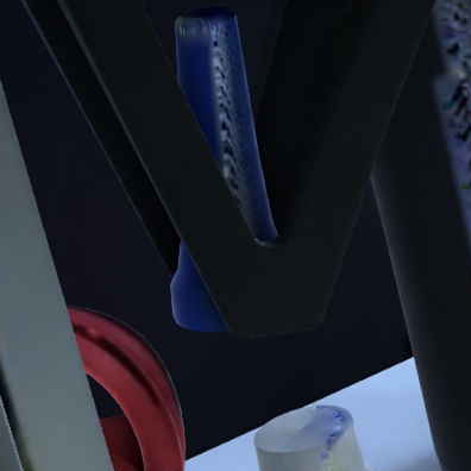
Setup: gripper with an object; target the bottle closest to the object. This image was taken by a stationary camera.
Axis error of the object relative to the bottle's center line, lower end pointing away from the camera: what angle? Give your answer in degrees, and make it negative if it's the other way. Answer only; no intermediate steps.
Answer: -1
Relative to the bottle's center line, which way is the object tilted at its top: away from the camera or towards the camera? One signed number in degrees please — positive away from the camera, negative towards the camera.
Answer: 1
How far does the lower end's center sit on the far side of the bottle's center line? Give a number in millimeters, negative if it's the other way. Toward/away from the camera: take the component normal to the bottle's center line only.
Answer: 3
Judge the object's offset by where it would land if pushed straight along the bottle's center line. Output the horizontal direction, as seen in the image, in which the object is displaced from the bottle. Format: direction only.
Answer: left
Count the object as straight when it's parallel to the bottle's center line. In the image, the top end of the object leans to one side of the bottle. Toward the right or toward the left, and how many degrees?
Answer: Toward the right, 6°
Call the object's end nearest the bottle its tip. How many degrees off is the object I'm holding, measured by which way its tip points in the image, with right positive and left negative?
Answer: -6°
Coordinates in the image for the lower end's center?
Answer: [239, 309]
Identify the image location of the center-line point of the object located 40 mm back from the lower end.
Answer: [202, 71]
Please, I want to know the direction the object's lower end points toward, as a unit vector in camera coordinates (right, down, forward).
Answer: [0.13, 0.93, 0.35]
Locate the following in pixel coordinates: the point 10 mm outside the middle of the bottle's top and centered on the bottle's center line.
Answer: [288, 372]
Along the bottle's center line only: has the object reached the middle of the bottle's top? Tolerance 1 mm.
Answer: no
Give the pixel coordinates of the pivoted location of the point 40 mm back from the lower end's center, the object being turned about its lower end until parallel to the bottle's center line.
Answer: [178, 78]
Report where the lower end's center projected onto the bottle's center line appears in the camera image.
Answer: [271, 308]
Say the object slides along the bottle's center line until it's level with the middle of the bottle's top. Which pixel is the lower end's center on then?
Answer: [271, 428]
